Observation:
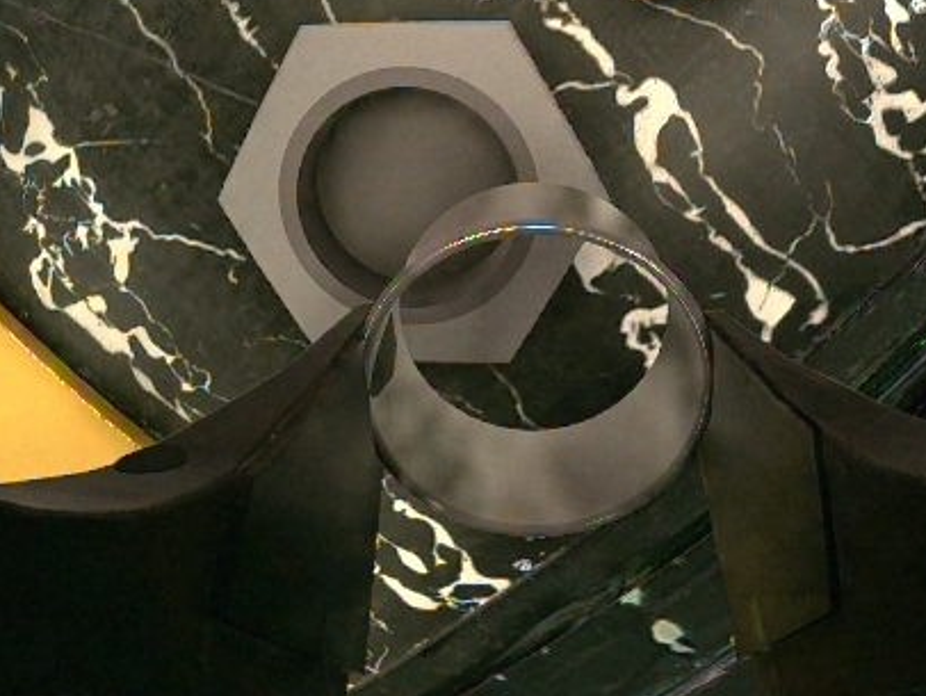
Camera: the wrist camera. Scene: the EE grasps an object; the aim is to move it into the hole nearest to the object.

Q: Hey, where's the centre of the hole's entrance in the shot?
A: [405, 201]

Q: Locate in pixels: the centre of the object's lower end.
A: [533, 315]

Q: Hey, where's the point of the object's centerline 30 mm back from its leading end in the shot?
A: [535, 384]

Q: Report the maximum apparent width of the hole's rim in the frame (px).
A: 227 px

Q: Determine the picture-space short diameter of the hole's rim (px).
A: 217 px

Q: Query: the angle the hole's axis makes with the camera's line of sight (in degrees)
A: 16°

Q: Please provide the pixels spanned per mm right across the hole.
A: 3.8

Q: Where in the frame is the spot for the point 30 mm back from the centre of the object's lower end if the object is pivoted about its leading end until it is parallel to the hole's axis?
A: [536, 381]

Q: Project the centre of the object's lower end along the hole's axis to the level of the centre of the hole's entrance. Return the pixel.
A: [531, 253]

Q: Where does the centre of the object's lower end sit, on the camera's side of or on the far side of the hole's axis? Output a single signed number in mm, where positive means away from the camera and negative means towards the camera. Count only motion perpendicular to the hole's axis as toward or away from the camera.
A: +5.4

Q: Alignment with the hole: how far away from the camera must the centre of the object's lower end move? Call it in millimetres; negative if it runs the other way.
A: -5.4

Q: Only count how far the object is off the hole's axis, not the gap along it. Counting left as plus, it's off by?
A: -35.0 mm

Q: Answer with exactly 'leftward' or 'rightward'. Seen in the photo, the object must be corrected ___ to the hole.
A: leftward

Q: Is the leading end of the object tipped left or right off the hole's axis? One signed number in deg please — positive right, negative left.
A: 0

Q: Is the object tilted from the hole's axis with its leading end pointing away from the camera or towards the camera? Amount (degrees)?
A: Towards, 1°

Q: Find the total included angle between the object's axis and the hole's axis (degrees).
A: 1°
